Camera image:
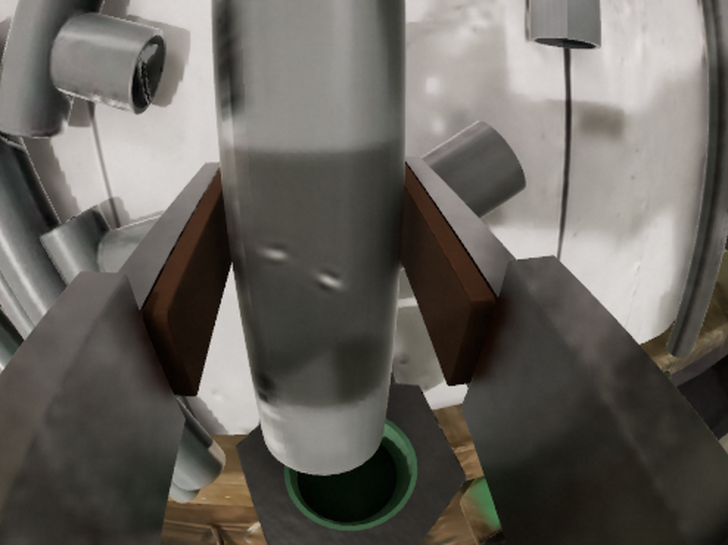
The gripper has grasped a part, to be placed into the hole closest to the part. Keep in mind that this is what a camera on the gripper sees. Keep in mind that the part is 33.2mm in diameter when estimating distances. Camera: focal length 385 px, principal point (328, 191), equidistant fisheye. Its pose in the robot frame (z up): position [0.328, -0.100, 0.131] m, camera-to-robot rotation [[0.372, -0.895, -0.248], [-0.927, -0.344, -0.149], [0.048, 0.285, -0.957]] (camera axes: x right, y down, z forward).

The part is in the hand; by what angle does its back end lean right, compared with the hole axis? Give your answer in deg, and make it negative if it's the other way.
-1
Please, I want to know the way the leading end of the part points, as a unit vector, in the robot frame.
[-0.92, -0.39, -0.03]
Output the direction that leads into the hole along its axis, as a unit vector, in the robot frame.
[-0.82, -0.36, -0.44]
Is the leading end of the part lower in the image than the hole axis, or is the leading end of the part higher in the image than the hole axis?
Higher
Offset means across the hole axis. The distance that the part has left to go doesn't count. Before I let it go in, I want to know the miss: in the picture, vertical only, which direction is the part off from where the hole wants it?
Up
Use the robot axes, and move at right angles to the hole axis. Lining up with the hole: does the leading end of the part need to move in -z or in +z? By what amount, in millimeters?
10.7 mm +z
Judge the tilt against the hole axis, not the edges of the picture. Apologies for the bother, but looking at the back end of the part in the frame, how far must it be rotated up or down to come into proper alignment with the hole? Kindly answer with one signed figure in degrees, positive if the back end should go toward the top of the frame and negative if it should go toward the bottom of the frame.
-25°
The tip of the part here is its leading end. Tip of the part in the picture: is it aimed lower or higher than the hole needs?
lower
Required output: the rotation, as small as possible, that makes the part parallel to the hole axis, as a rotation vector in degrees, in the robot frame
[10, -23, 1]
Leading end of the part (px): (323, 427)
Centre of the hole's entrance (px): (351, 469)
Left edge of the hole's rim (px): (289, 468)
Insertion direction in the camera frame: [0.01, 0.73, 0.68]
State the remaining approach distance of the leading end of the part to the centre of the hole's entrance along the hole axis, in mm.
Hard to tell when looking along the axis: about 5 to 18 mm. A look from the side would help.
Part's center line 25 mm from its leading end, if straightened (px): (321, 403)
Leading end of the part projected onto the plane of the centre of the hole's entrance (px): (323, 434)
